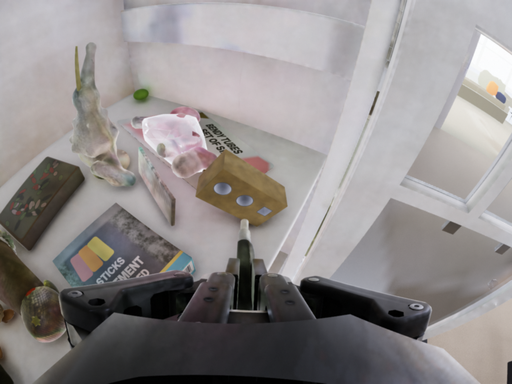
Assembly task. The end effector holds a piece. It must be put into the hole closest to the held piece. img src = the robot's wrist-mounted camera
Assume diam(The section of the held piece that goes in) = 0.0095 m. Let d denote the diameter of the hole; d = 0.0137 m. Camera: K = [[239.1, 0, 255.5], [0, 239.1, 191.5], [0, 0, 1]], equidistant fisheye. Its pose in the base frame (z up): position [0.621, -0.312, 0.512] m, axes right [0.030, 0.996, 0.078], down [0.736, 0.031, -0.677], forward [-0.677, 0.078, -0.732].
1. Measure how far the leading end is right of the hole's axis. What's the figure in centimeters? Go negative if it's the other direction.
0.0

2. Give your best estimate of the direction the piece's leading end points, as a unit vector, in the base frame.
[-0.99, 0.01, -0.14]

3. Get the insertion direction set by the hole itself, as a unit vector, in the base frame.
[-1.00, 0.00, 0.00]

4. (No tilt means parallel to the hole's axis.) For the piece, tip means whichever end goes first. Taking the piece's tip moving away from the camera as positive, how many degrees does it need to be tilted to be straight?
-7.9°

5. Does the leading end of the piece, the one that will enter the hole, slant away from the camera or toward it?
away

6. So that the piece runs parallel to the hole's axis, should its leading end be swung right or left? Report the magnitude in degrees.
left, 0.3°
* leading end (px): (244, 221)
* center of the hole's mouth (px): (244, 200)
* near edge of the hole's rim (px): (244, 195)
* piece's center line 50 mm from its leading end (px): (244, 276)
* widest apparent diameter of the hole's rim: 16 px
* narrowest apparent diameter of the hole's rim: 11 px
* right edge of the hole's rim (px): (252, 200)
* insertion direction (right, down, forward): [-0.03, -0.74, 0.68]
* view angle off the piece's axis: 46.5°
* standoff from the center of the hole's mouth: 2.1 cm
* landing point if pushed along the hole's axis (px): (244, 201)
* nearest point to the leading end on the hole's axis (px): (244, 221)
